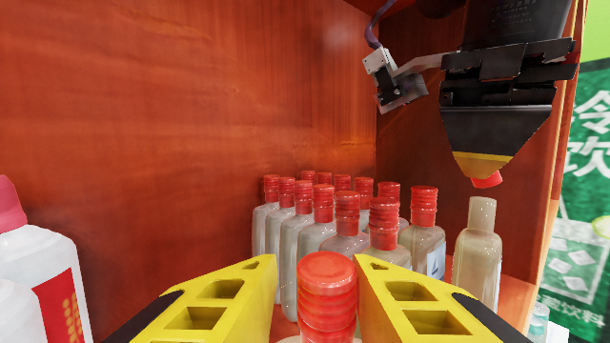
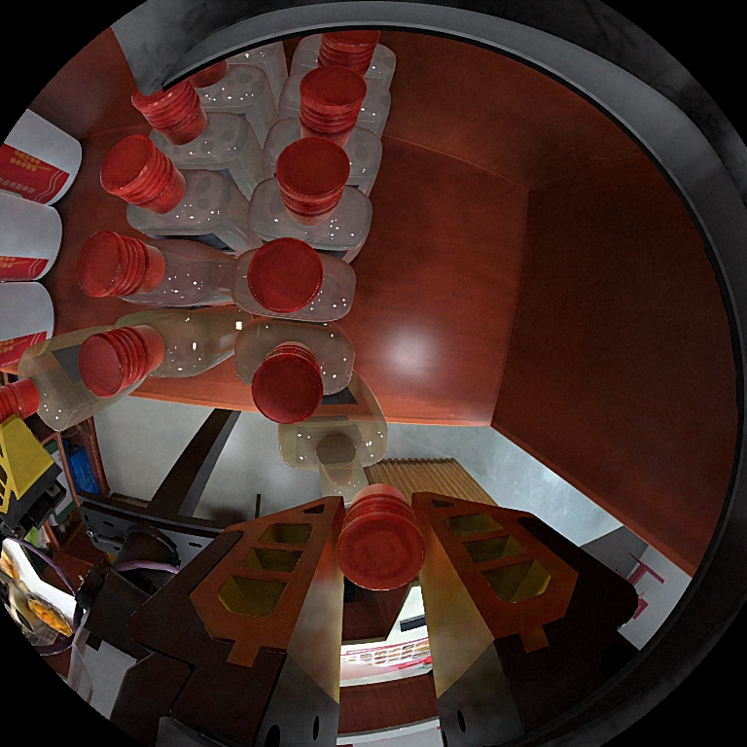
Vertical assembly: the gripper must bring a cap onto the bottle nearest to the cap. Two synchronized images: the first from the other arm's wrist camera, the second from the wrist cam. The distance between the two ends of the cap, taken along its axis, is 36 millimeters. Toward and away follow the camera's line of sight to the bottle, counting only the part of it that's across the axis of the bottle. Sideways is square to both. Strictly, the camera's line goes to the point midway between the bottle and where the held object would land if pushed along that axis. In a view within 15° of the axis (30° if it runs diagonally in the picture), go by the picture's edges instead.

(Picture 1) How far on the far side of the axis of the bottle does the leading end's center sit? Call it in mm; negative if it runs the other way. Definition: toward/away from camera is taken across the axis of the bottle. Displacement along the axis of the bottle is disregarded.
10

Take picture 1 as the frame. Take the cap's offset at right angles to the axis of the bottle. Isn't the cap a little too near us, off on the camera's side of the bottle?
No

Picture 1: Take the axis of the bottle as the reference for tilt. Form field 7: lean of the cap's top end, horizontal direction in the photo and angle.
Left, 21°

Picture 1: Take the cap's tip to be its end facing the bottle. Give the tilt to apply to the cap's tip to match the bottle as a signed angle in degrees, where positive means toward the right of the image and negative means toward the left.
-21°
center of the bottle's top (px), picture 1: (482, 199)
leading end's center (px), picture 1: (487, 183)
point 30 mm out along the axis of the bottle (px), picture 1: (486, 165)
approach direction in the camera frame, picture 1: [0.02, 0.99, 0.14]
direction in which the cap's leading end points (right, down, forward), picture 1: [0.43, 0.90, 0.03]
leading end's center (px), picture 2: (379, 510)
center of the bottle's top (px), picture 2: (345, 489)
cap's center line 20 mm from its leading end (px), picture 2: (380, 531)
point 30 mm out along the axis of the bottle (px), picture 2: (359, 543)
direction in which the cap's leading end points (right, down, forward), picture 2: [0.01, 0.12, 0.99]
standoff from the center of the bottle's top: 13 mm
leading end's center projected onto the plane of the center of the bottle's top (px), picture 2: (371, 490)
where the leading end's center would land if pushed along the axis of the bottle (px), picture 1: (486, 197)

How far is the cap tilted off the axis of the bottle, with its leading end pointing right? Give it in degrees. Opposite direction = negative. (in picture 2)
7
